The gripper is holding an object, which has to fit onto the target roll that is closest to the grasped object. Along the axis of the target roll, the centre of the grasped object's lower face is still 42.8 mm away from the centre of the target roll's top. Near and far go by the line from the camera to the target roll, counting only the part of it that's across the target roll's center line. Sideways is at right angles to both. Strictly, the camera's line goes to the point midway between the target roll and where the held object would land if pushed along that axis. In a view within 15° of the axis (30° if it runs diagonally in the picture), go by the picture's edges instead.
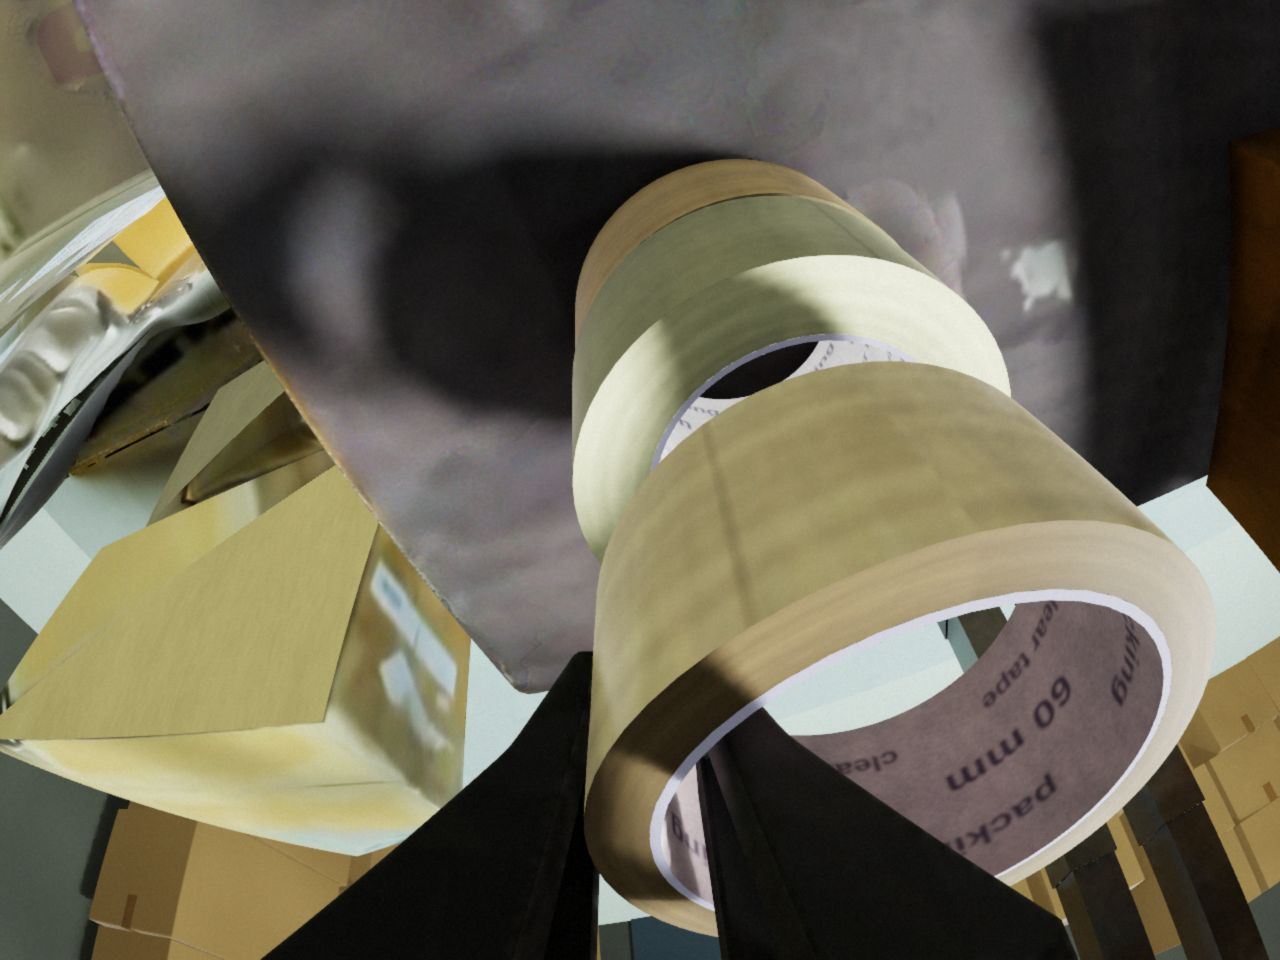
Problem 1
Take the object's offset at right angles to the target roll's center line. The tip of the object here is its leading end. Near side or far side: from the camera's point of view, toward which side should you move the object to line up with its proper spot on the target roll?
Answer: Far side
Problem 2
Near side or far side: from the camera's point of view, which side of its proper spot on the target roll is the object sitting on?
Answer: Near side
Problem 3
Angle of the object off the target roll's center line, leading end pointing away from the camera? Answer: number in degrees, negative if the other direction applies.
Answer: 11
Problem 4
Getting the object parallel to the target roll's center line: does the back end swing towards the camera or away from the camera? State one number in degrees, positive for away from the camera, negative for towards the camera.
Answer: 11
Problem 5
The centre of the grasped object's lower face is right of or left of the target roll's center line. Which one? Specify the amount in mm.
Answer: left, 1.7 mm
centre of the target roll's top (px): (809, 480)
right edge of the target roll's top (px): (1012, 386)
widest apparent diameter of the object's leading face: 495 px
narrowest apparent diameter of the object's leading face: 374 px
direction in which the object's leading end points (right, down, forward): [-0.01, -0.48, 0.88]
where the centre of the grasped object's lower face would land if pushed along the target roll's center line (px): (795, 467)
